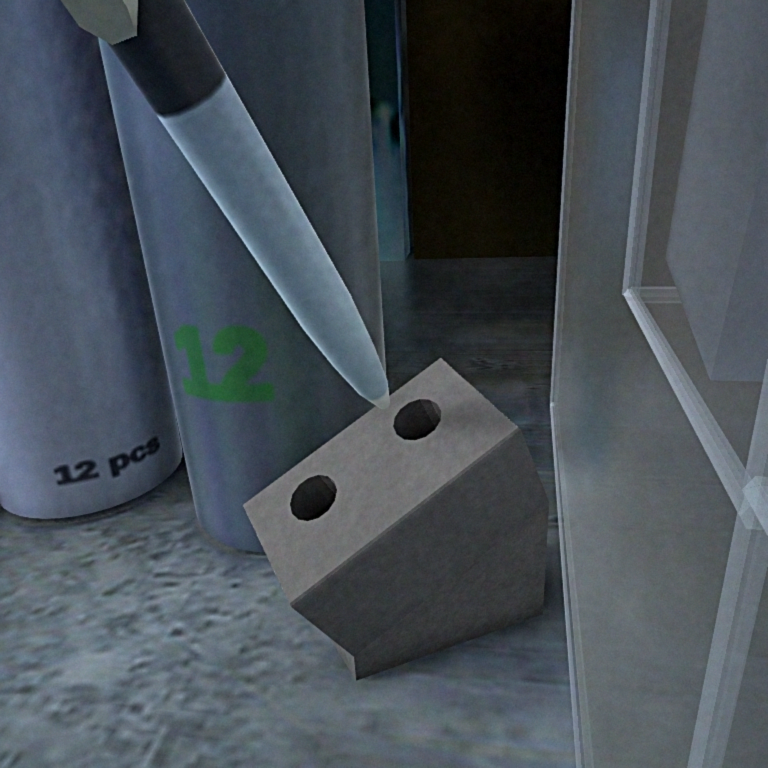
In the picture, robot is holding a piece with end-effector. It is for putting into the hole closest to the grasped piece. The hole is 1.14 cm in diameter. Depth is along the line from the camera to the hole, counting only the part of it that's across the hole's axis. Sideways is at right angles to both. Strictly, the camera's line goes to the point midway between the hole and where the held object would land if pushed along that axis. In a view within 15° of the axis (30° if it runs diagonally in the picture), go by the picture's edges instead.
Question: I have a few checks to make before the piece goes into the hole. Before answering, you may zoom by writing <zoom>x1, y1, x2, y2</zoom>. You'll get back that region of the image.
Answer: <zoom>300, 290, 510, 500</zoom>
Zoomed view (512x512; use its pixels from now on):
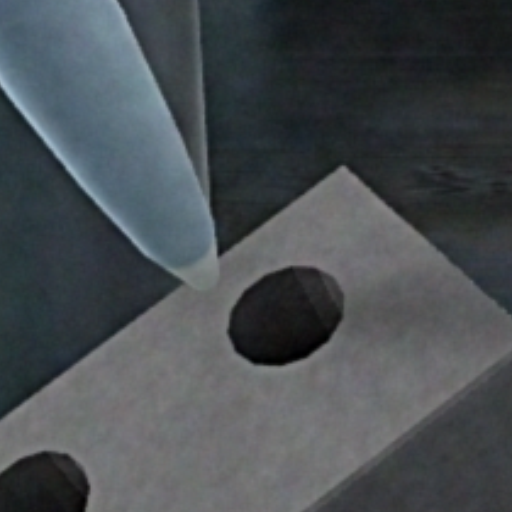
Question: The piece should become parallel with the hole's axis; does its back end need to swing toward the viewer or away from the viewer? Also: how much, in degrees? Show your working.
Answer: Leading end at (205, 278)
30 mm back along its center line: (66, 53)
If it were straight, that would be at (56, 39)
The difference has a component of 16.3 px toward the viewer
At about 7.69 px/mm, that's 16.3 / 7.69 = 2.1 mm
Its back end leans asin(2.1 / 30) = 4° that way, so its leading end points away from the viewer
Answer: away, 4 degrees
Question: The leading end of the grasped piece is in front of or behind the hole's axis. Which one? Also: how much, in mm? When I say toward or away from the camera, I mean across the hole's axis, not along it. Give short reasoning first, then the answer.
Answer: Leading end at (205, 278), hole at (285, 315)
Gap along the axis ≈ 7.4 mm
Pushed straight in, it lands at (235, 326)
Its miss has a component of 15.5 px away from the viewer
Scale that way ≈ 8.04 px/mm
Offset = 15.5 / 8.04 = 1.9 mm
Answer: behind, 1.9 mm
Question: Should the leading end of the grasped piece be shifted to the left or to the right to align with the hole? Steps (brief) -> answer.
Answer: Leading end at (205, 278), hole at (285, 315)
Gap along the axis ≈ 7.4 mm
Pushed straight in, it lands at (235, 326)
Its miss has a component of 48.8 px to the left
Scale that way ≈ 10.9 px/mm
Offset = 48.8 / 10.9 = 4.5 mm
Answer: right
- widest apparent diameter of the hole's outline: 125 px
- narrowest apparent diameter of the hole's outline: 91 px
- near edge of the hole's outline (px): (310, 355)
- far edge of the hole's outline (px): (261, 276)
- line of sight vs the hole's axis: 42 degrees
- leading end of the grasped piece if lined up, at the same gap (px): (257, 265)
